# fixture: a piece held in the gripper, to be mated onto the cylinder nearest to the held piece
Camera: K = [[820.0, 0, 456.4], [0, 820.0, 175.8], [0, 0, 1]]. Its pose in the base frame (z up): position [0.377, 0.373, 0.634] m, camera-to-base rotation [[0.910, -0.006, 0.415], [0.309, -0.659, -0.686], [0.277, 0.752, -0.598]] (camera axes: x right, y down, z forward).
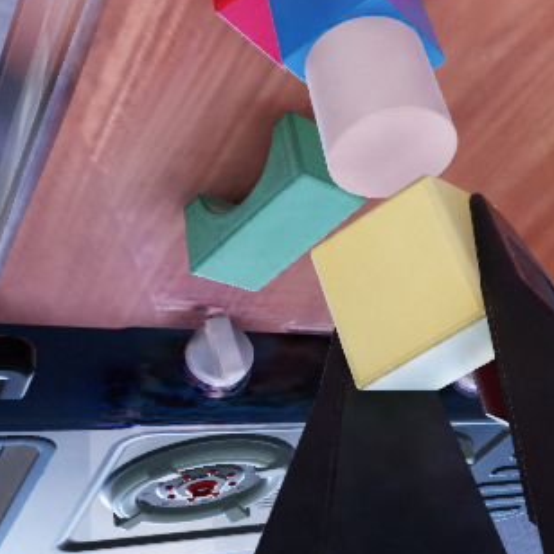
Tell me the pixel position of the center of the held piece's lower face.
[407, 225]
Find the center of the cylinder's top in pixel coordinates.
[394, 155]
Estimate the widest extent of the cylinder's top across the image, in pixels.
133 px
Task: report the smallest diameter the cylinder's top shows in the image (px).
83 px
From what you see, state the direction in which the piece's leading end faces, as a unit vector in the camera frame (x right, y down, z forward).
[-0.39, -0.82, 0.42]
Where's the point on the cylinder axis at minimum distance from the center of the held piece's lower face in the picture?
[417, 228]
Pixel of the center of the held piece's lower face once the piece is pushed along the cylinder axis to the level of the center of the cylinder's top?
[384, 152]
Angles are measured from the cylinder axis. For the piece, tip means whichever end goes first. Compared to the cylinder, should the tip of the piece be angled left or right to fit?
Right.
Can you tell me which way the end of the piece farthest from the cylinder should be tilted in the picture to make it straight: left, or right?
Left
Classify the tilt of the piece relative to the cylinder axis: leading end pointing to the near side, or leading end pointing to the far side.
Near side
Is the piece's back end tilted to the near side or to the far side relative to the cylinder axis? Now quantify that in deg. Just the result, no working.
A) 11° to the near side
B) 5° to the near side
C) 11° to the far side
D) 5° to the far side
C
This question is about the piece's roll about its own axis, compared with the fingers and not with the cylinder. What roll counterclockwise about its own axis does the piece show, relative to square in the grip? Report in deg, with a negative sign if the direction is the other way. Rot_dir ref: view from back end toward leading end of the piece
-1
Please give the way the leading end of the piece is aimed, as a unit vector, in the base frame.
[-0.17, 0.14, -0.98]
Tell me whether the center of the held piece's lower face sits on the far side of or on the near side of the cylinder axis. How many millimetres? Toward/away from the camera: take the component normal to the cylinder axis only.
Near side, 1.9 mm
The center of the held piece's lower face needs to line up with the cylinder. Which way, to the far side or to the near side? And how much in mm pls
Far side, 1.9 mm
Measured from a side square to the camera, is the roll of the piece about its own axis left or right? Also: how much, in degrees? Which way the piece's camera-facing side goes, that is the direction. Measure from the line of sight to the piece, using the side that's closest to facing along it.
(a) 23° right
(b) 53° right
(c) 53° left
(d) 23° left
d
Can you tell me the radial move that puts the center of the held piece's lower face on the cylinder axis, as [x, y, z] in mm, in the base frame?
[2.4, -1.0, 0.0]
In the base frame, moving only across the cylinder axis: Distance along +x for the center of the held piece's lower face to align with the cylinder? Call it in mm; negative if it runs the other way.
2.4
